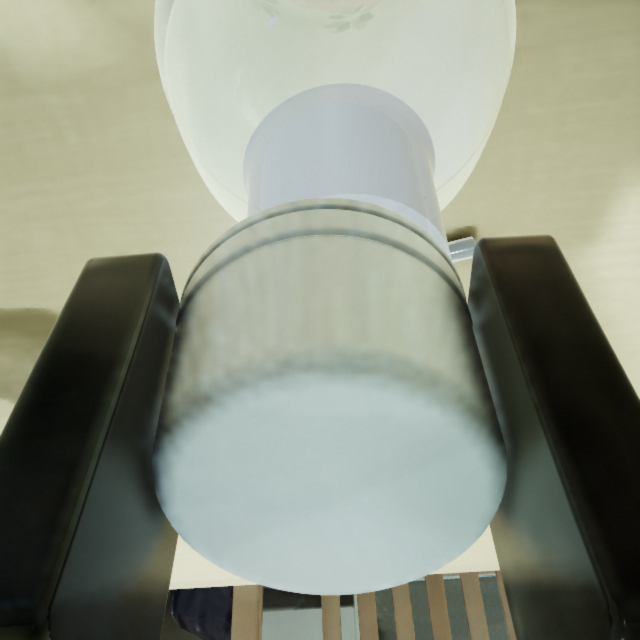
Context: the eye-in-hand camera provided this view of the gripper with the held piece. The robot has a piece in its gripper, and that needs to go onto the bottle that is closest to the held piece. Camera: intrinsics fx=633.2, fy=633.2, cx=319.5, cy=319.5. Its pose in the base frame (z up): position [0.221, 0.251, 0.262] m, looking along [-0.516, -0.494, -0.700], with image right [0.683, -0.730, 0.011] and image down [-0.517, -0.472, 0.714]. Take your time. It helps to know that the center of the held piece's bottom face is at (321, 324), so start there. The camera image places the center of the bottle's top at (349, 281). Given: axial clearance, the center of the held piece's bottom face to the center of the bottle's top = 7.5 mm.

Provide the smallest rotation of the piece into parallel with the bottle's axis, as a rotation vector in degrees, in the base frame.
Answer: [7, -7, 0]
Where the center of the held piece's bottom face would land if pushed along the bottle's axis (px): (321, 279)
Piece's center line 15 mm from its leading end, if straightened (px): (324, 438)
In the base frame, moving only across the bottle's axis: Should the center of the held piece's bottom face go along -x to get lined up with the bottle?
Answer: No
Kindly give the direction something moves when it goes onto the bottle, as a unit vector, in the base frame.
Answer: [0.00, 0.00, -1.00]
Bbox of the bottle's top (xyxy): [244, 194, 453, 349]
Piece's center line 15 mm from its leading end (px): (322, 420)
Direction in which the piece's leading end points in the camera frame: [0.00, -0.58, 0.81]
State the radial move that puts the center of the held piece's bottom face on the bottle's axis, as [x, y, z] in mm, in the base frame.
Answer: [2.1, -2.6, 0.0]
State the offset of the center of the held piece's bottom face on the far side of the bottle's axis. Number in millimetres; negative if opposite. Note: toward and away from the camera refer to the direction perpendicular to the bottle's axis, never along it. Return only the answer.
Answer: -0.4
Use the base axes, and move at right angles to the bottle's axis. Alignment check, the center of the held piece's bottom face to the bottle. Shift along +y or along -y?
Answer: -y
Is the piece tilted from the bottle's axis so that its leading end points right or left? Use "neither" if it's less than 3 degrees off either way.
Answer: neither
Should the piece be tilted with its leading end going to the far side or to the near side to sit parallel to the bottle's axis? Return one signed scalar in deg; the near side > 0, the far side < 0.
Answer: +10
